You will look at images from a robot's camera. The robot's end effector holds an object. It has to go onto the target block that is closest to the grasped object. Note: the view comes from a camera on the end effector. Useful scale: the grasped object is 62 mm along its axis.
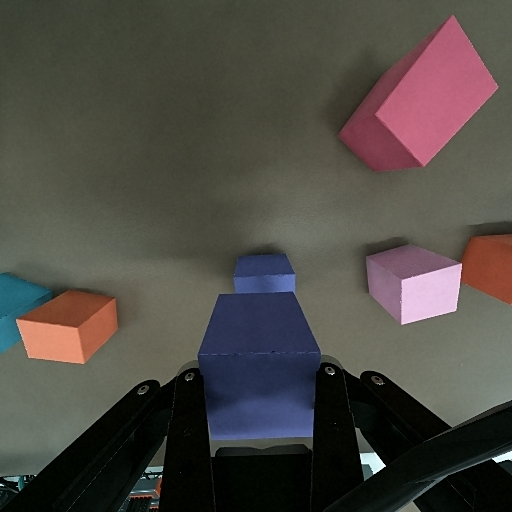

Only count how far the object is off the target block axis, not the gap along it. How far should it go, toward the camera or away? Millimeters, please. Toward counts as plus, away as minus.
-4.3 mm

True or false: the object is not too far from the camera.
True

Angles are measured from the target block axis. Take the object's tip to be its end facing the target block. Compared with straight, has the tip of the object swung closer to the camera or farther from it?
farther

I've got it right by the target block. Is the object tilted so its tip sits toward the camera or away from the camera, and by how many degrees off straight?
Tip away from the camera, 7°

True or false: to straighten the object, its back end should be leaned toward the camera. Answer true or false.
false

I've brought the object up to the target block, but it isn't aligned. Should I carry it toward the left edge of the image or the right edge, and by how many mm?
The right edge, 9.5 mm
